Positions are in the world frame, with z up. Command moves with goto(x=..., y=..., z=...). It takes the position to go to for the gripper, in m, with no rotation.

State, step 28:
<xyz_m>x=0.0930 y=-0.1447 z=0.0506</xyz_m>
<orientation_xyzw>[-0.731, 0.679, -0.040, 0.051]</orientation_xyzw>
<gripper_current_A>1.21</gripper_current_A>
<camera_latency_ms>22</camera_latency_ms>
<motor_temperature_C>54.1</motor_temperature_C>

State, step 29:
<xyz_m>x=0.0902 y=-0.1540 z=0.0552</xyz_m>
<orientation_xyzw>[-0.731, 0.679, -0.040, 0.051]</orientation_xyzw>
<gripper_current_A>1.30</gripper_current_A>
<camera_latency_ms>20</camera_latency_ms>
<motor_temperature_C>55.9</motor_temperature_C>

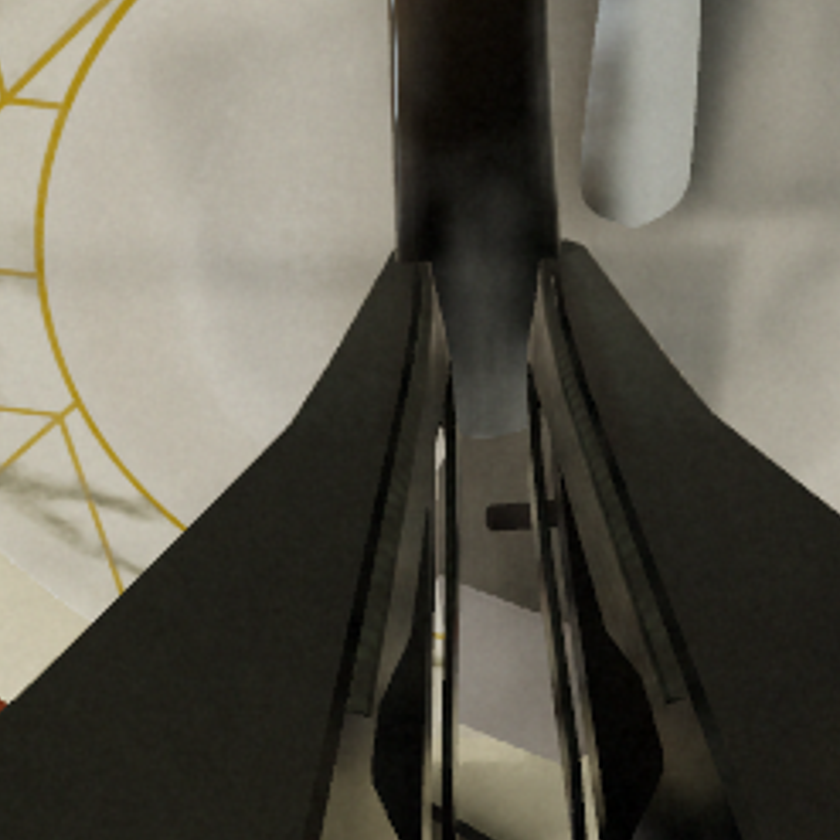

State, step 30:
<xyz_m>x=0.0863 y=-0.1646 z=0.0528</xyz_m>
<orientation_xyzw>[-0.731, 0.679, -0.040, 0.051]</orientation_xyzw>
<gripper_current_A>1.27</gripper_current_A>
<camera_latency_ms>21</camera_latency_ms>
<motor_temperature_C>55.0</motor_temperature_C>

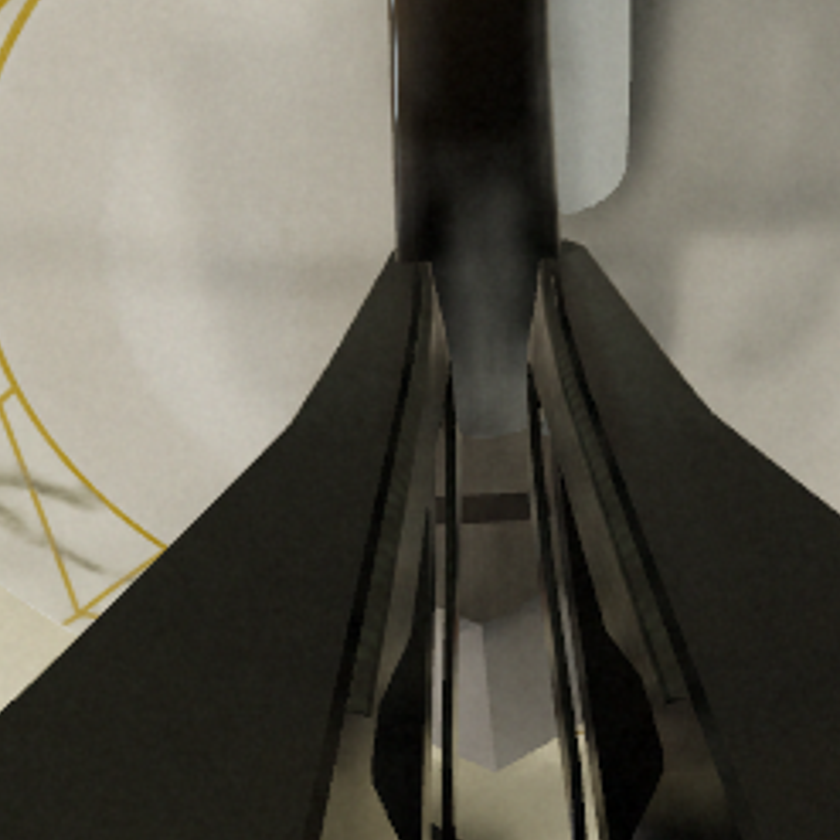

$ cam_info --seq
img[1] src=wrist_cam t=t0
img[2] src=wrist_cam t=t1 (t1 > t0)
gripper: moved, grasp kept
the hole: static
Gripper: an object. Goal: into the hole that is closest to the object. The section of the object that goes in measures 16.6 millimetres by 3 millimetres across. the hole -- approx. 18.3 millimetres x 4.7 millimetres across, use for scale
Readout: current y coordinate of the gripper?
-0.1646
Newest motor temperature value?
55.0 C
